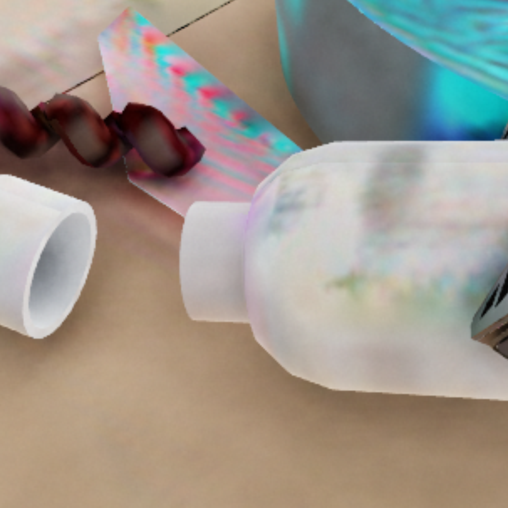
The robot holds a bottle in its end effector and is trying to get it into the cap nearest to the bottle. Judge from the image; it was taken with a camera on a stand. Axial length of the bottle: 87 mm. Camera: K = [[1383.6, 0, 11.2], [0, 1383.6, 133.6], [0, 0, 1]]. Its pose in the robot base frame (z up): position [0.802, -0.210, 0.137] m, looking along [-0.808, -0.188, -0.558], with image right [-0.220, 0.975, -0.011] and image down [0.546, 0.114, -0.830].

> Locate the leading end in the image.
(196, 261)
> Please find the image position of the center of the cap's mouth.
(60, 270)
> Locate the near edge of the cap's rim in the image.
(36, 262)
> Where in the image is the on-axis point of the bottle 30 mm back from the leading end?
(434, 267)
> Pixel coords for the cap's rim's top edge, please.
(82, 212)
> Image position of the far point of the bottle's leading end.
(211, 268)
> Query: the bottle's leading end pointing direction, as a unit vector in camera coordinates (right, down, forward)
[-0.92, 0.01, 0.40]
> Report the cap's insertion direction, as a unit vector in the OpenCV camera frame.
[-0.85, -0.29, 0.45]
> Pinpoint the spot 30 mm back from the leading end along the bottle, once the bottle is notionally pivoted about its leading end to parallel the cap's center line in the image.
(420, 342)
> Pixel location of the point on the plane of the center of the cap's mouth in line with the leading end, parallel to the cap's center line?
(80, 218)
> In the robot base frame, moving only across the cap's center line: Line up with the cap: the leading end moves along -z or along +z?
-z
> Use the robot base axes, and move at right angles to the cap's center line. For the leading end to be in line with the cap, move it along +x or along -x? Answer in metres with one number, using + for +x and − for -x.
+0.005
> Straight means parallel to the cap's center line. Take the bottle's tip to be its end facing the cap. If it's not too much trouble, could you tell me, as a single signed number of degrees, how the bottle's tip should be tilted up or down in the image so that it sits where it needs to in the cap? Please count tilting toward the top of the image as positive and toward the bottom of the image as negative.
+18.0°
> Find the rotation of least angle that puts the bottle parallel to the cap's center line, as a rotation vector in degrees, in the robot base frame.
[-12, 4, -13]
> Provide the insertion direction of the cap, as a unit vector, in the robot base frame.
[-0.33, -0.94, 0.00]
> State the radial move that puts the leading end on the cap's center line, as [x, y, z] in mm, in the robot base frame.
[4.9, -1.7, -5.4]
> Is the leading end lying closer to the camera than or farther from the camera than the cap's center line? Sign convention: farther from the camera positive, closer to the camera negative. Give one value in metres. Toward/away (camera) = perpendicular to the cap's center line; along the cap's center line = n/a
0.000
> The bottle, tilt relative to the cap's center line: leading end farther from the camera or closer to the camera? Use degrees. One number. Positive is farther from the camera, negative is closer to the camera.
-0.7
